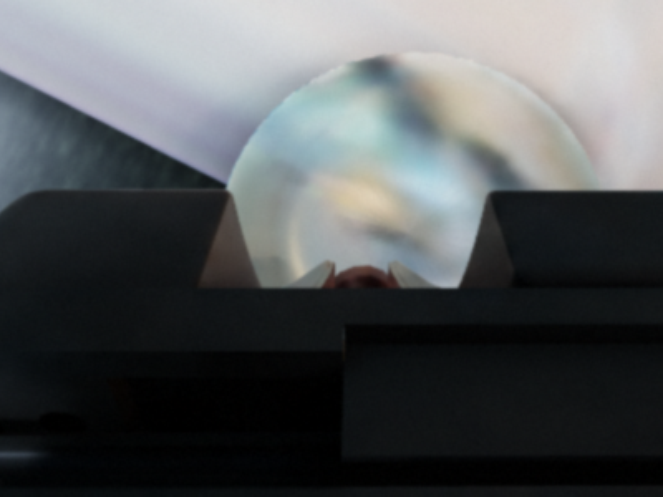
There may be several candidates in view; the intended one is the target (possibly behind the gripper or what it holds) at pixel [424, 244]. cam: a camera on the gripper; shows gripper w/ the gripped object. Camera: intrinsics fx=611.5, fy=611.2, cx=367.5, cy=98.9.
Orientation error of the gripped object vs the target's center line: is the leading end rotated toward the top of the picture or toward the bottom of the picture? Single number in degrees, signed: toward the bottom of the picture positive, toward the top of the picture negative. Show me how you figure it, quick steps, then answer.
Leading end at x=360, y=301
10 mm back along its center line: x=365, y=315
If it were straight, that would be at x=366, y=312
The difference has a component of 3.2 px toward the bottom of the picture
At about 3.97 px/mm, that's 3.2 / 3.97 = 0.8 mm
Its tail end leans asin(0.8 / 10) = 5° that way, so its leading end points toward the top of the picture
Final answer: -5
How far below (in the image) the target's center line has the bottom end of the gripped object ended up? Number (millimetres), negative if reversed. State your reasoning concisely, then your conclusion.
Leading end at x=360, y=301, target at x=424, y=244
Gap along the axis ≈ 7.3 mm
Pushed straight in, it lands at x=357, y=294
Its miss has a component of 47.4 px toward the bottom of the picture
Scale that way ≈ 3.53 px/mm
Offset = 47.4 / 3.53 = 13.4 mm
Final answer: 13.4
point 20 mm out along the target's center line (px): x=443, y=259
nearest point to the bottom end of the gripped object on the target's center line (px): x=430, y=249
